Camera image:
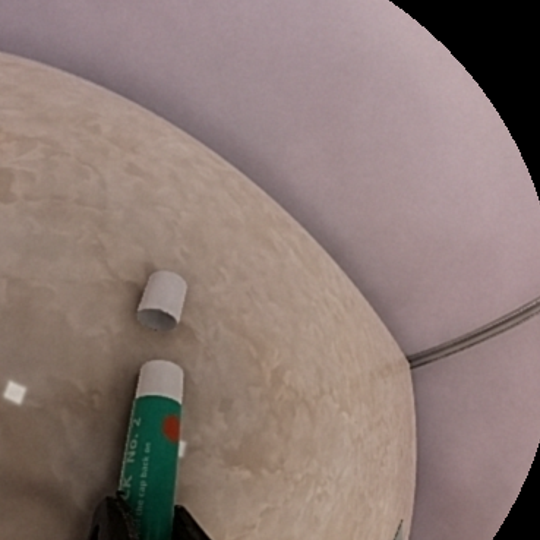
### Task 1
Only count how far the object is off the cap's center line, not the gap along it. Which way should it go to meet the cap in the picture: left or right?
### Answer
Left

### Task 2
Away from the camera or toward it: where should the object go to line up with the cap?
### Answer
Toward it

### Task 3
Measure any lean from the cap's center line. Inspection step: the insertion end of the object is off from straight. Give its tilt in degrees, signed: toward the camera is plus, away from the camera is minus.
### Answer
-13°

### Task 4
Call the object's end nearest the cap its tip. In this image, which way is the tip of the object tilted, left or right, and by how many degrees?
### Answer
Left, 6 degrees

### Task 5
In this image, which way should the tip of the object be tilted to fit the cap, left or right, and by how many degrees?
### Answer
Right, 6 degrees
